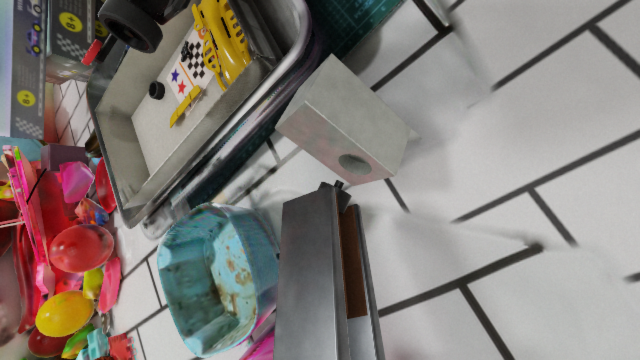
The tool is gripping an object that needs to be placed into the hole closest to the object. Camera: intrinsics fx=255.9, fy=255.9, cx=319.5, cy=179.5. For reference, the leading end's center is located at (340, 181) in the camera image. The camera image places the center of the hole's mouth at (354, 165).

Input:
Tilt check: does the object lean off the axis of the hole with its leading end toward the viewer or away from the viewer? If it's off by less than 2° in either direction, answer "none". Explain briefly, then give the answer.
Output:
Leading end at (340, 181)
10 mm back along its center line: (330, 200)
If it were straight, that would be at (332, 199)
The difference has a component of 2.3 px away from the viewer
At about 0.77 px/mm, that's 2.3 / 0.77 = 3.0 mm
Its rear end leans asin(3.0 / 10) = 17° that way, so its leading end points toward the viewer
Answer: toward
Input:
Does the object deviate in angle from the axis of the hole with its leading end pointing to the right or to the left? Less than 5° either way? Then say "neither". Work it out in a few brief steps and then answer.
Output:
Leading end at (340, 181)
10 mm back along its center line: (330, 200)
If it were straight, that would be at (332, 199)
The difference has a component of 1.2 px to the left
At about 2.16 px/mm, that's 1.2 / 2.16 = 0.6 mm
Its rear end leans asin(0.6 / 10) = 3° that way, so its leading end points to the right
Answer: neither
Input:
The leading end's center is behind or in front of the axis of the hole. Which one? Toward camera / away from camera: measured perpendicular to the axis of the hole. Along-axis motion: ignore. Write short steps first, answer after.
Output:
Leading end at (340, 181), hole at (354, 165)
Gap along the axis ≈ 12.8 mm
Pushed straight in, it lands at (349, 160)
Its miss has a component of 2.4 px toward the viewer
Scale that way ≈ 1.02 px/mm
Offset = 2.4 / 1.02 = 2.4 mm
Answer: in front
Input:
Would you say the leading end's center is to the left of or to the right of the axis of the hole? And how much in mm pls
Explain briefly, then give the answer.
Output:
Leading end at (340, 181), hole at (354, 165)
Gap along the axis ≈ 12.8 mm
Pushed straight in, it lands at (349, 160)
Its miss has a component of 6.8 px to the left
Scale that way ≈ 2.01 px/mm
Offset = 6.8 / 2.01 = 3.4 mm
Answer: 3.4 mm left
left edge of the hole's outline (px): (338, 158)
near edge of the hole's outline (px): (358, 156)
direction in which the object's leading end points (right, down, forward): [0.45, -0.89, 0.12]
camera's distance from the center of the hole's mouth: 13.0 cm
